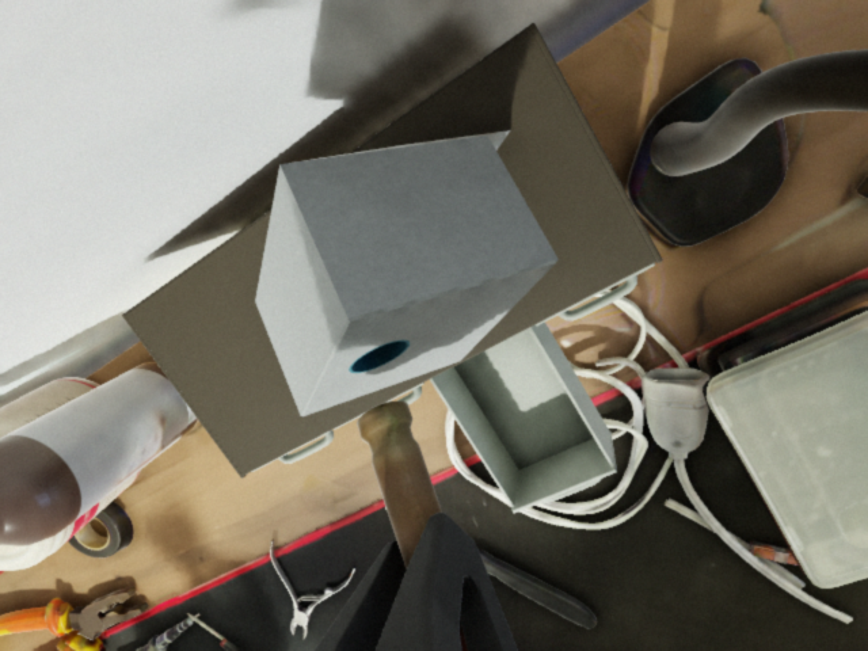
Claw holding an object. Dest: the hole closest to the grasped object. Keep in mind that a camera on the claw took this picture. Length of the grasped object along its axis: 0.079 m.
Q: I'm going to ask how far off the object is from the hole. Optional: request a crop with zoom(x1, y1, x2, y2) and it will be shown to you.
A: zoom(230, 260, 520, 550)
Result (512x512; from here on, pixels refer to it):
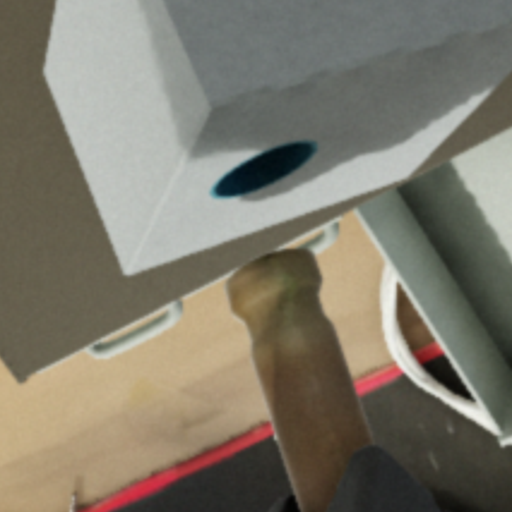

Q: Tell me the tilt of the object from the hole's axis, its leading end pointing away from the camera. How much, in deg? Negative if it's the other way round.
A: 8

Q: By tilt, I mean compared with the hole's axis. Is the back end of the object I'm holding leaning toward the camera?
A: Yes.

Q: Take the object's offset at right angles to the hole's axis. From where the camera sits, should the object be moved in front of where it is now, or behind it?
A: in front

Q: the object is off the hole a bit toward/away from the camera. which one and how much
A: away, 8.2 mm

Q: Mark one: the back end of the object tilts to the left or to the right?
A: left

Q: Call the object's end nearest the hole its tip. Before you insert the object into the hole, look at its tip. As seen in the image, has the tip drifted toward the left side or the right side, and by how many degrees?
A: The right side, 3 degrees

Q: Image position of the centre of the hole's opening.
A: x=264, y=170

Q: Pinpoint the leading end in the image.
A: x=266, y=264

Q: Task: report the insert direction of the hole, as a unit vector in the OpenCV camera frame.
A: [-0.42, -0.86, 0.27]

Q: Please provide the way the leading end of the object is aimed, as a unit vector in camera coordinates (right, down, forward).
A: [-0.37, -0.83, 0.41]

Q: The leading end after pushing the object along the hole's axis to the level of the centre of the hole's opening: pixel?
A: x=237, y=198

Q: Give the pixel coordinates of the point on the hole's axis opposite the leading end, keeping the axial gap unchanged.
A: x=295, y=239
